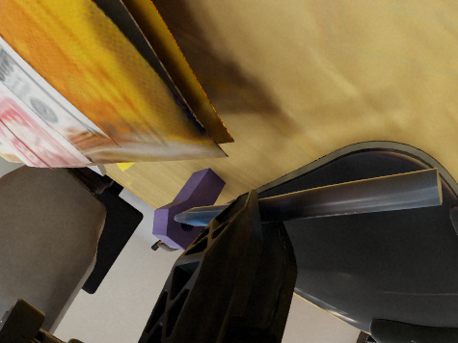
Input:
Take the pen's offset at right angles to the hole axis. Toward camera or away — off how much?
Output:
8.2 mm toward the camera.

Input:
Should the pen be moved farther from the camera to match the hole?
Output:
Yes

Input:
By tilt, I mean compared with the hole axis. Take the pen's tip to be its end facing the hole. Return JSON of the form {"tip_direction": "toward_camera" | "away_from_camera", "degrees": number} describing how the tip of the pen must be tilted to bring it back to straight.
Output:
{"tip_direction": "away_from_camera", "degrees": 2}

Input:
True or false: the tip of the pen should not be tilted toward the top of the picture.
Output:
False

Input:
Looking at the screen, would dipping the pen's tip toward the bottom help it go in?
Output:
No

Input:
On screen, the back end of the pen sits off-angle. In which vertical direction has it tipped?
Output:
Up

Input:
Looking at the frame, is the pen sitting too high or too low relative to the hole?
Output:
Too high

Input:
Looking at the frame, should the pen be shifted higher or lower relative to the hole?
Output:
Lower
